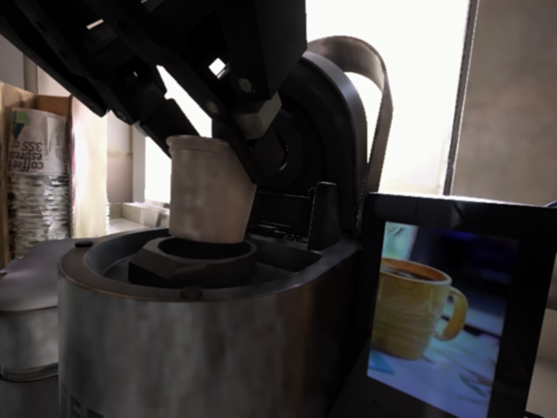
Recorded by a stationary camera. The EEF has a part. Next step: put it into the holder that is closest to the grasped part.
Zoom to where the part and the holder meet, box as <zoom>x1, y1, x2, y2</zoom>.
<zoom>110, 100, 300, 290</zoom>
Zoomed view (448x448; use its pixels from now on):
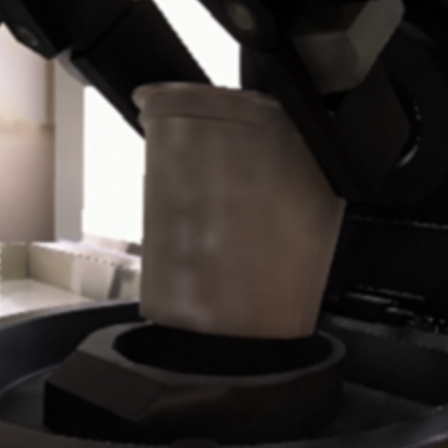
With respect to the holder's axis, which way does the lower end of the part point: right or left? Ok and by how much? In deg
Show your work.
Lower end at (229, 324)
30 mm back along its center line: (249, 187)
If it were straight, that would be at (235, 185)
The difference has a component of 14.1 px right
At about 4.81 px/mm, that's 14.1 / 4.81 = 2.9 mm
Its upper end leans asin(2.9 / 30) = 6° that way, so its lower end points left
Final answer: 6° left
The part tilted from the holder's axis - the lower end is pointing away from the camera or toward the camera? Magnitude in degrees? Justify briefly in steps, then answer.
If it were straight, the part would be seen about 77° from end-on
It's seen about 83° from end-on
Its upper end leans 83 - 77 = 6° away from the camera, so its lower end points toward the camera
Final answer: 6° toward
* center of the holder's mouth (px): (228, 344)
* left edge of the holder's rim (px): (113, 343)
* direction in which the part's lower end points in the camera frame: [-0.14, 0.99, -0.02]
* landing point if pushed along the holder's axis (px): (228, 343)
